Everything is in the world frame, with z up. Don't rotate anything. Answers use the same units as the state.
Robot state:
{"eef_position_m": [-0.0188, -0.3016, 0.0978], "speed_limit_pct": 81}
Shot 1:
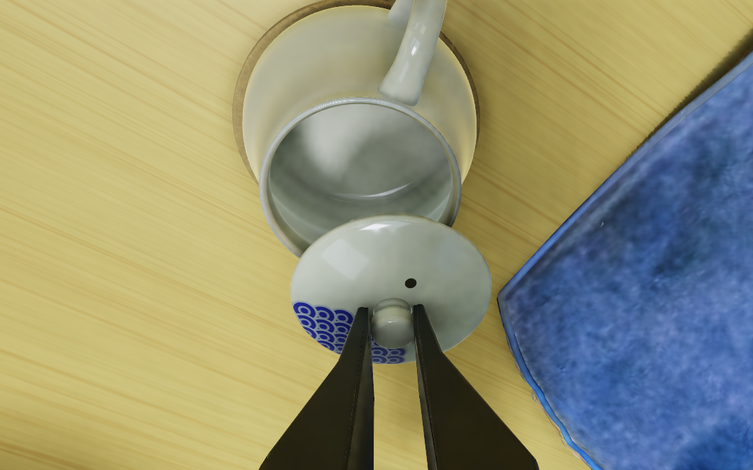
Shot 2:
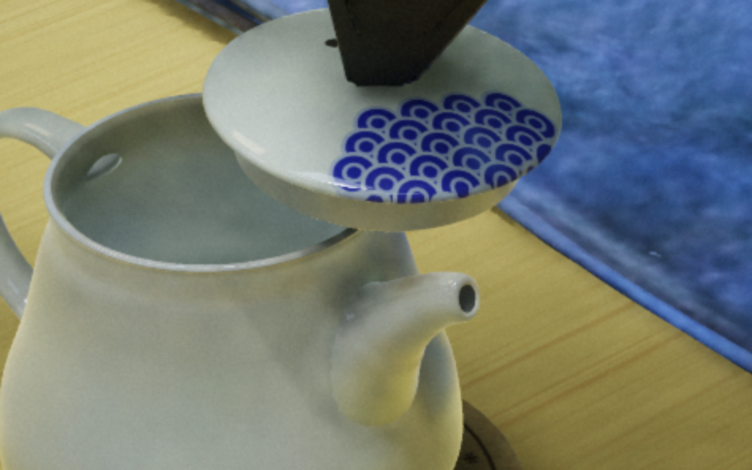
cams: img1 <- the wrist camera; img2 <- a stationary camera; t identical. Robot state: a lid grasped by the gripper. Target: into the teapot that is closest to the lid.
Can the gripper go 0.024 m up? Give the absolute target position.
[-0.0188, -0.3016, 0.1218]

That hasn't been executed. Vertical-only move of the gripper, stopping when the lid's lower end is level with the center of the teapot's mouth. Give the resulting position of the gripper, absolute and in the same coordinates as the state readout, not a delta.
[-0.0188, -0.3016, 0.0941]
